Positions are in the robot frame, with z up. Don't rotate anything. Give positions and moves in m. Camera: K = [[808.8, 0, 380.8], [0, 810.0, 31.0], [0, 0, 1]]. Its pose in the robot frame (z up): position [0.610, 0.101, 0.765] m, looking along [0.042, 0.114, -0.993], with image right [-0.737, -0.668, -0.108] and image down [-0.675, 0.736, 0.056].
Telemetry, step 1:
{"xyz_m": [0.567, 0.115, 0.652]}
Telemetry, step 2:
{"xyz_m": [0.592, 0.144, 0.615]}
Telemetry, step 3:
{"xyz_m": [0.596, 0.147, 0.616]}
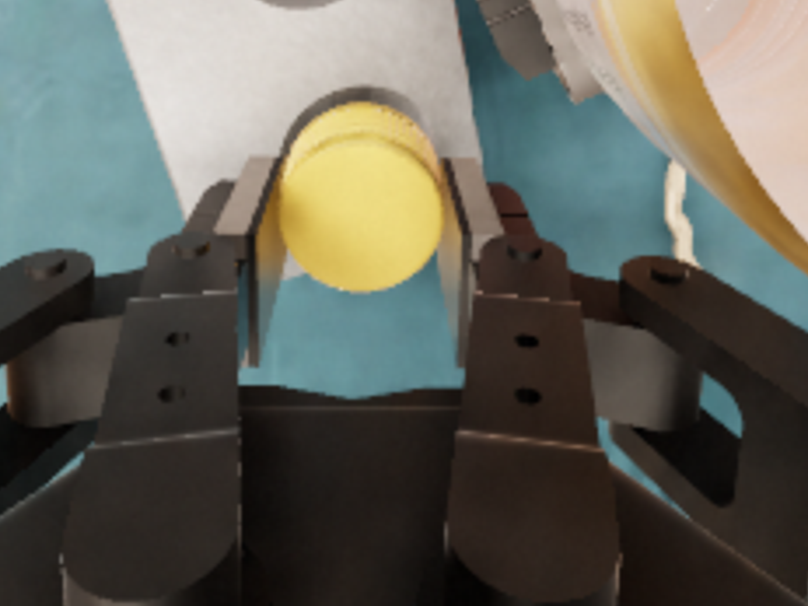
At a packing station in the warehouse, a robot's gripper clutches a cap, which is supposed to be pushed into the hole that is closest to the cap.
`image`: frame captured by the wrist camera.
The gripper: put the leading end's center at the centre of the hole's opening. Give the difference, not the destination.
[0.003, 0.000, -0.007]
